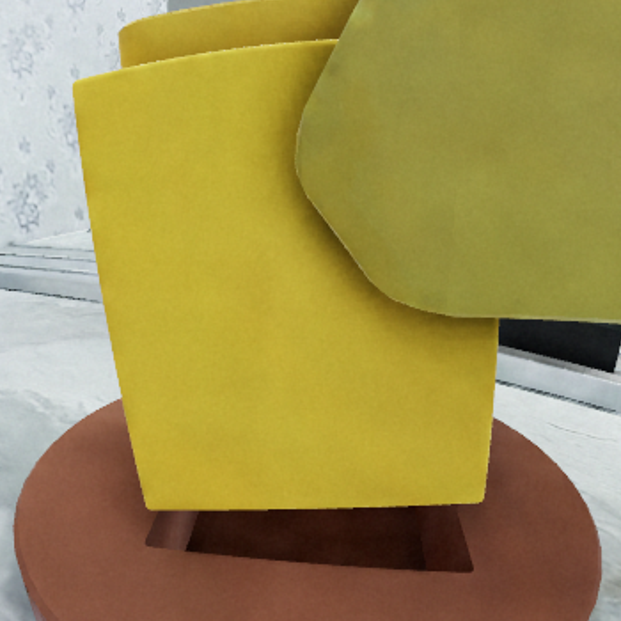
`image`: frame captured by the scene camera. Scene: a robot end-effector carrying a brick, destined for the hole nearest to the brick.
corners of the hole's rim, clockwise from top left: (207, 405), (428, 422), (475, 573), (142, 546)
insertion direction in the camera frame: [-0.03, 0.88, 0.47]
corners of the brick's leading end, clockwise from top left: (210, 386), (432, 377), (485, 503), (144, 511)
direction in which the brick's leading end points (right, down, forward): [0.09, 0.89, 0.44]
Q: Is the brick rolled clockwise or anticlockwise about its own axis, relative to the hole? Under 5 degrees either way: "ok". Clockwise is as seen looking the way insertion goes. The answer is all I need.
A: ok
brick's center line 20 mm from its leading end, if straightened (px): (330, 256)
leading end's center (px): (317, 431)
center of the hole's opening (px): (315, 473)
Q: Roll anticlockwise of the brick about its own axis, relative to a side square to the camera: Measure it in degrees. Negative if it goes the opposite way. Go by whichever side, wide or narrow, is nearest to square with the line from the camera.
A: -3
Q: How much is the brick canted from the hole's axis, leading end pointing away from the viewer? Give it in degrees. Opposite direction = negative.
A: -1
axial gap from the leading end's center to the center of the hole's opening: 6 mm
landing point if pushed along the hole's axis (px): (313, 472)
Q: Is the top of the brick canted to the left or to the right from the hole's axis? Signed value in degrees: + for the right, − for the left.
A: -7
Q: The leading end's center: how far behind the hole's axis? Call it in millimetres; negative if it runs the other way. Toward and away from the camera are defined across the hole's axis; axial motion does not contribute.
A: 0
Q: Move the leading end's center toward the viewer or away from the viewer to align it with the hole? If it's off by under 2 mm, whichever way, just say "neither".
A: neither
